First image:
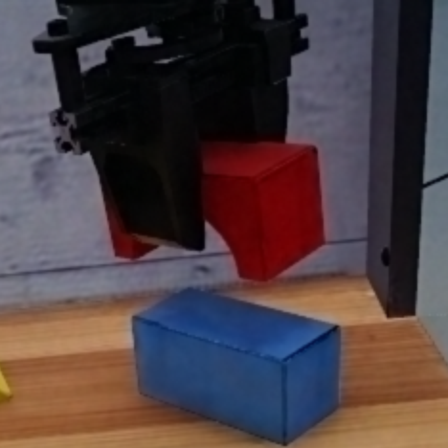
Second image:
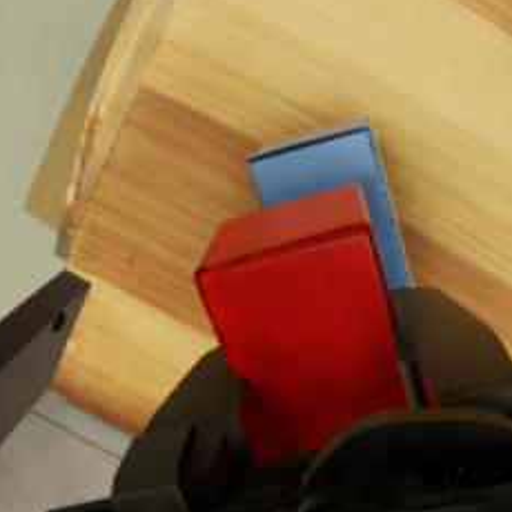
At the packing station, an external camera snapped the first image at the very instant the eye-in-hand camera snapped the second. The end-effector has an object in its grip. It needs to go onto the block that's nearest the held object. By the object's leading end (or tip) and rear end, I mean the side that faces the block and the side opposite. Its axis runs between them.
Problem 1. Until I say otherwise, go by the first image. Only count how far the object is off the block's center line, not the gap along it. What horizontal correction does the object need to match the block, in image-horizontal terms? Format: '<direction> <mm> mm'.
right 4 mm
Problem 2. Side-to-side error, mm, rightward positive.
-4 mm
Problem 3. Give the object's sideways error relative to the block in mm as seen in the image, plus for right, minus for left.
-4 mm
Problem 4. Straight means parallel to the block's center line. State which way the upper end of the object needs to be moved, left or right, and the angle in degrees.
Right, 5 degrees
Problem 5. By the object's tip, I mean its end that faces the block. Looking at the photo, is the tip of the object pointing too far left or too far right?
It's pointing too far right.
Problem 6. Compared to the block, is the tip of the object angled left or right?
Right.
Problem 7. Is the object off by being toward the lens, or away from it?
Away from the lens, 9 mm.
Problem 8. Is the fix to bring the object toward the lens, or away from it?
Toward the lens, 9 mm.
